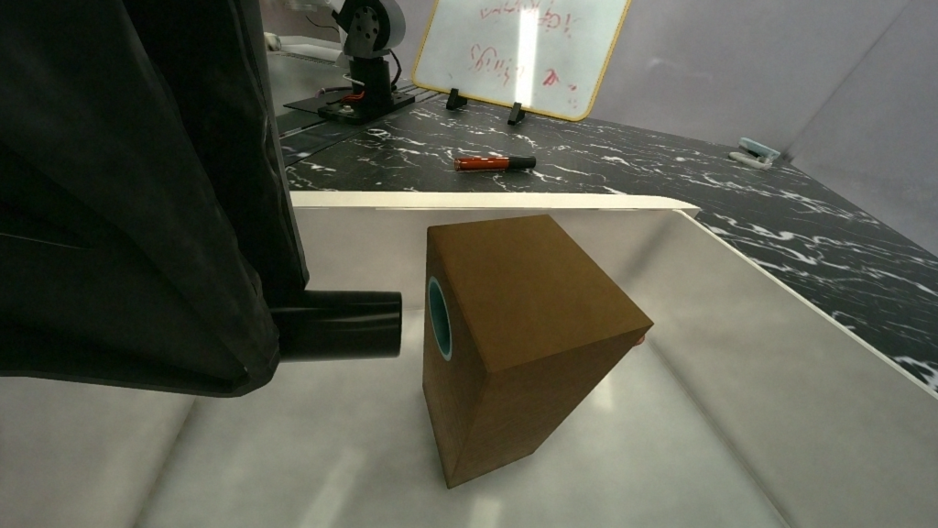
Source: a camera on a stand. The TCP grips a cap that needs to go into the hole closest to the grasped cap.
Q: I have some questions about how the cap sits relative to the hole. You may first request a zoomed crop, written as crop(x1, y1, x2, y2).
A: crop(260, 210, 510, 460)
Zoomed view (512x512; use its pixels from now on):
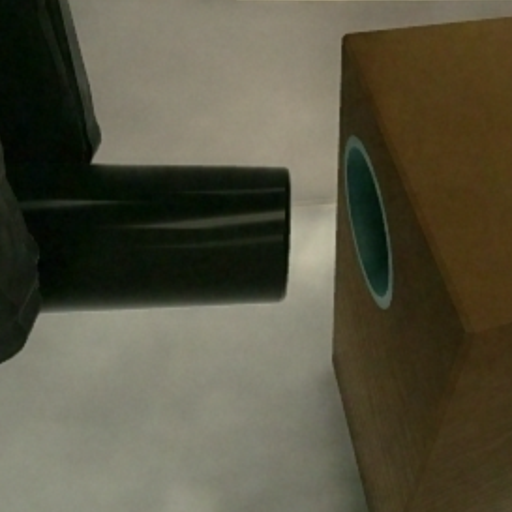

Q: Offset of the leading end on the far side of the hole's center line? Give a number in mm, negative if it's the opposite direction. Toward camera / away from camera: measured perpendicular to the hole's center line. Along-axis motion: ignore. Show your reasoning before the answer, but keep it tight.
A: Leading end at (287,233), hole at (365,220)
Gap along the axis ≈ 10.0 mm
Pushed straight in, it lands at (370,215)
Its miss has a component of 5.4 px to the near side
Scale that way ≈ 1.66 px/mm
Offset = 5.4 / 1.66 = 3.3 mm
So: -3.3

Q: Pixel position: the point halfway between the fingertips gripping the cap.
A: (87,212)

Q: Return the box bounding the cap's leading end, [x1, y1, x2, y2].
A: [284, 166, 291, 302]

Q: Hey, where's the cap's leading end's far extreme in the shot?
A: (285,234)

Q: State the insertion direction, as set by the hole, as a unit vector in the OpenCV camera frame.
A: [0.93, -0.15, 0.33]

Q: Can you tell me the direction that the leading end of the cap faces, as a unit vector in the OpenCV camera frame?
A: [0.96, 0.04, 0.27]

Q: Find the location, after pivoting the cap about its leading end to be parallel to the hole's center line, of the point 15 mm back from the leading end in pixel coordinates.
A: (148,263)
